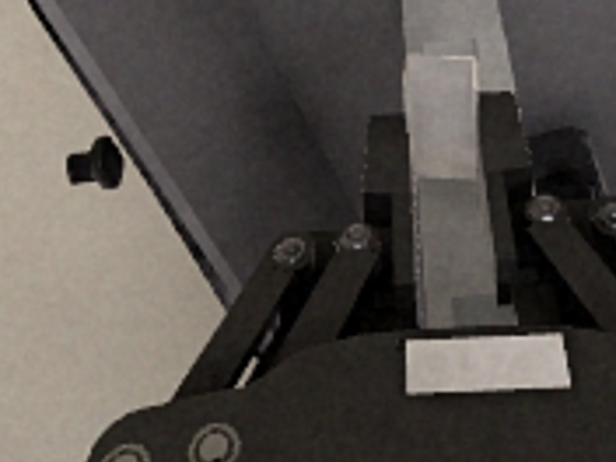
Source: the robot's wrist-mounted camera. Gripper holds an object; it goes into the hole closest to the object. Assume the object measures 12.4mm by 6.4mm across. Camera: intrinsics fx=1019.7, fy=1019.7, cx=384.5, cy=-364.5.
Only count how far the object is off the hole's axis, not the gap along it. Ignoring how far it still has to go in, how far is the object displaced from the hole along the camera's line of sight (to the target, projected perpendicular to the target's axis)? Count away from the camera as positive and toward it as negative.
-3.4 mm

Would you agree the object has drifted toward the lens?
Yes

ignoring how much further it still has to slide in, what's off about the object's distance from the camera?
it's too close

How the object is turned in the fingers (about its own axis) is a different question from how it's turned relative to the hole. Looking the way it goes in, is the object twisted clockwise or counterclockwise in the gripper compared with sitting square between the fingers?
It's twisted clockwise in the gripper.

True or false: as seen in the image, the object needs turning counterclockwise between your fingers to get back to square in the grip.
True

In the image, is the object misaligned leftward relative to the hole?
Yes

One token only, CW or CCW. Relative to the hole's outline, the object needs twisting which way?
CCW

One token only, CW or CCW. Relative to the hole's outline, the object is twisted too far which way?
CW

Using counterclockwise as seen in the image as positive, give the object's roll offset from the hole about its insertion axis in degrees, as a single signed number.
-10
